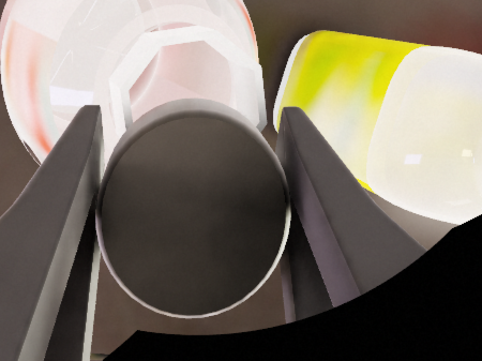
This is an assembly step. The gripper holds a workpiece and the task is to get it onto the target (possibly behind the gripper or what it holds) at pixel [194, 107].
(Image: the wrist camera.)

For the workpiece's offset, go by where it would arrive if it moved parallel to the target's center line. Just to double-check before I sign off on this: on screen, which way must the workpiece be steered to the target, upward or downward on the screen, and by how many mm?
Upward, 14.1 mm

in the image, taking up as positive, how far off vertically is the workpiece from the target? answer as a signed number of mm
-14.1 mm

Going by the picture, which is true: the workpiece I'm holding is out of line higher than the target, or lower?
lower

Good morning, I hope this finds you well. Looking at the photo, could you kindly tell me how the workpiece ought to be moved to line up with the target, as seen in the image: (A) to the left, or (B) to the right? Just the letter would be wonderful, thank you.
B

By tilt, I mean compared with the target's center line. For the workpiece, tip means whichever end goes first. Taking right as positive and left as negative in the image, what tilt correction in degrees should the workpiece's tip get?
-13°

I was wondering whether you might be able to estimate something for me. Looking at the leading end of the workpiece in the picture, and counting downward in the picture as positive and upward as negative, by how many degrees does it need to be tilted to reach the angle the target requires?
-3°

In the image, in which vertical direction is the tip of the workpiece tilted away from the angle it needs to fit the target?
Down
